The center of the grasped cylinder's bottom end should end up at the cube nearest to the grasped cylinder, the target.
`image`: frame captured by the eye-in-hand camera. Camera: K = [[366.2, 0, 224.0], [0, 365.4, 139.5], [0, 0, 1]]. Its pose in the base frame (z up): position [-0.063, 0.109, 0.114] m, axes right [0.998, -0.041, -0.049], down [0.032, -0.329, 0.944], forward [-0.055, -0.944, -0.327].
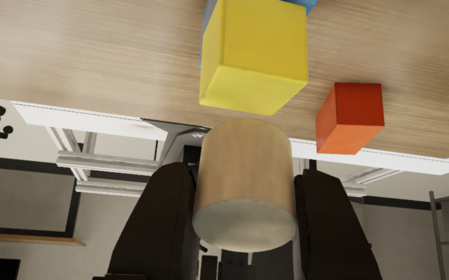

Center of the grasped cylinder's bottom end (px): [246, 149]
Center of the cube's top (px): [249, 94]
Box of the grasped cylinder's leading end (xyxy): [202, 117, 291, 176]
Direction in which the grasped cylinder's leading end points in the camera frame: [0.07, -0.73, 0.68]
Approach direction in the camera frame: [0.05, -0.94, 0.33]
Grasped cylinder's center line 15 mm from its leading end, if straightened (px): [245, 193]
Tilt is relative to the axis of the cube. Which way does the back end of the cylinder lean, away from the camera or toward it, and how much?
Toward the camera, 24 degrees.
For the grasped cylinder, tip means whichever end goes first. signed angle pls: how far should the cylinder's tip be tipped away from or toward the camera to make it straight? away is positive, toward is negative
-24°
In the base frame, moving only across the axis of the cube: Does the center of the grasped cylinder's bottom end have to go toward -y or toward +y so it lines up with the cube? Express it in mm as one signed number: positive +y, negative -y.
+6.6
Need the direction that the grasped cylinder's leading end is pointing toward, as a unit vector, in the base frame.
[0.01, -0.41, -0.91]
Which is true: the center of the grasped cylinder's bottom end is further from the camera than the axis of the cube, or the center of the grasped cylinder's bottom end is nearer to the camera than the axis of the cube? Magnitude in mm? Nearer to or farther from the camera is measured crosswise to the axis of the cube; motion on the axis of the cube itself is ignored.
Further, 6.6 mm
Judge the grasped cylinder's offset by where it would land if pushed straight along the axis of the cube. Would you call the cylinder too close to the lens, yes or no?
No
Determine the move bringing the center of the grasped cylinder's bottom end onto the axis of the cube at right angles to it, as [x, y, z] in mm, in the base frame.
[0.4, 6.6, 0.0]
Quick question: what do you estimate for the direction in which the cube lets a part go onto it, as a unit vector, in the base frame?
[0.00, 0.00, -1.00]
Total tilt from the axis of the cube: 24°
